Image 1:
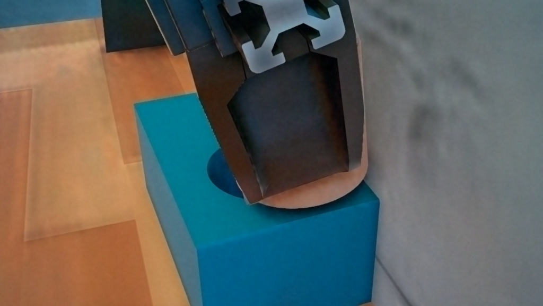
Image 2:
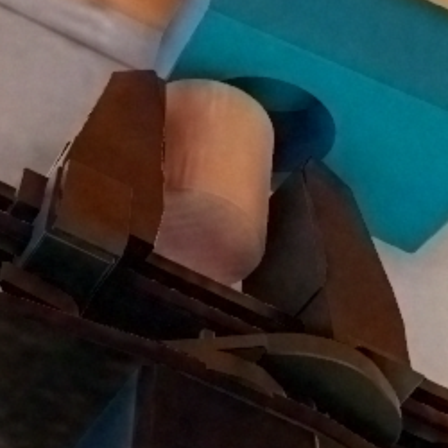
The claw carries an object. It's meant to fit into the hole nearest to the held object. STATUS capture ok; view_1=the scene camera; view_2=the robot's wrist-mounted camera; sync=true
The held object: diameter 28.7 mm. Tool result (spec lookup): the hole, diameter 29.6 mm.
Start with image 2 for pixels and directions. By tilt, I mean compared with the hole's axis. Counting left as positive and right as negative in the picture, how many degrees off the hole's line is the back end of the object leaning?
-3°
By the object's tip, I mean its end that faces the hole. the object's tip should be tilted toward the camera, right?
yes
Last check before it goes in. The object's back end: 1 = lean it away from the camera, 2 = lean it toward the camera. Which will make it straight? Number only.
1
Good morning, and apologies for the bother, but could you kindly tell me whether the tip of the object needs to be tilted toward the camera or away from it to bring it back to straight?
Toward
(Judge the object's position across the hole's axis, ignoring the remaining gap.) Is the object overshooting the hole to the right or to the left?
left
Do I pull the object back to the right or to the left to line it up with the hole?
right
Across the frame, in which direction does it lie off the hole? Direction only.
left
